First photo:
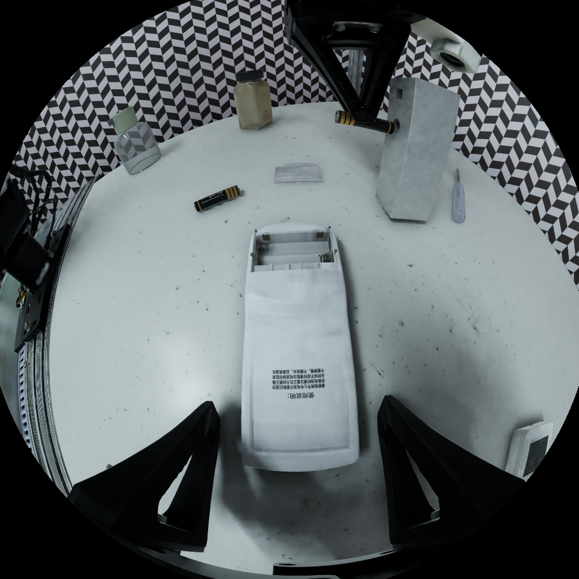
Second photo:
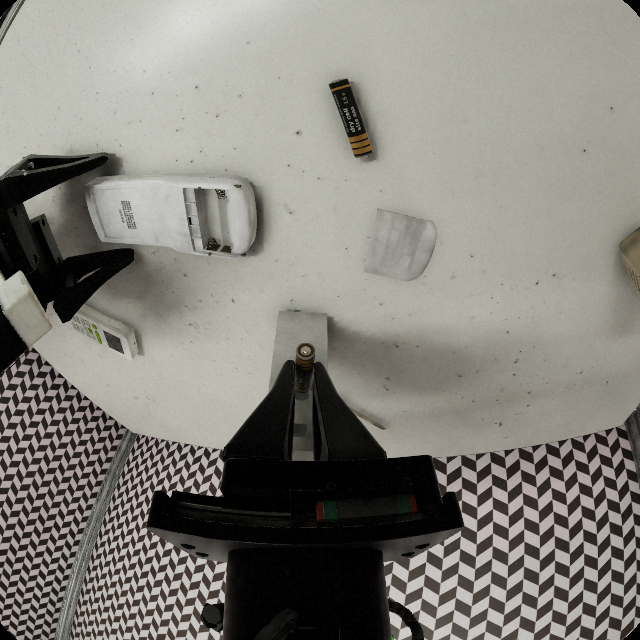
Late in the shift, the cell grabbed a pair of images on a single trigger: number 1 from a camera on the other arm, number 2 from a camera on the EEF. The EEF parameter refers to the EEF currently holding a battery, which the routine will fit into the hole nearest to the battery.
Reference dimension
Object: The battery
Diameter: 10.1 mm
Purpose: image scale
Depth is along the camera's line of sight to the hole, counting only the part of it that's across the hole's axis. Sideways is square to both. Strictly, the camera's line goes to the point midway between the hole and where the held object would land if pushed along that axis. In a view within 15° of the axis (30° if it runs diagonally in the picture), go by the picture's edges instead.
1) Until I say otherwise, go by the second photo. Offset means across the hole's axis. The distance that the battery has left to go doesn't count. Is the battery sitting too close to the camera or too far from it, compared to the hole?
Too far
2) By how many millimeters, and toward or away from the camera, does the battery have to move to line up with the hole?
3 mm toward the camera.
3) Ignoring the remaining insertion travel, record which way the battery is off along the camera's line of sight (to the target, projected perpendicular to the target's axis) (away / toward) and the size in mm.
Away, 3 mm
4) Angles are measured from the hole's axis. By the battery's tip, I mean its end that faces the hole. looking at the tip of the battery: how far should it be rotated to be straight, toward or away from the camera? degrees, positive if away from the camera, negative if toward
-5°
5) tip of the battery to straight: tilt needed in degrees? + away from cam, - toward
-5°
